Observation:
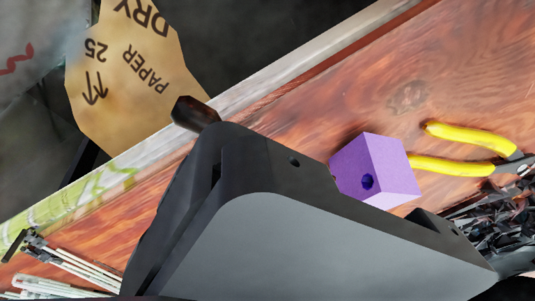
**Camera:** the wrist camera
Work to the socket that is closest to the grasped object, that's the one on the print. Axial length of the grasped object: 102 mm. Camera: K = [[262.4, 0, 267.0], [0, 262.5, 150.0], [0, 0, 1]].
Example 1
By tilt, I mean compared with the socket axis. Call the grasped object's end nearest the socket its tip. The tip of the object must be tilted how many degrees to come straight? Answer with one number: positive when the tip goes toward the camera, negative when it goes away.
-3°
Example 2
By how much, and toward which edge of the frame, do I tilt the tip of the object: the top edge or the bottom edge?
17° toward the top edge
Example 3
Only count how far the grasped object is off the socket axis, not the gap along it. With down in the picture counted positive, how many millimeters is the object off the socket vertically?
2.3 mm
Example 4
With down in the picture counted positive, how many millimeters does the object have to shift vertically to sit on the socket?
-2.3 mm
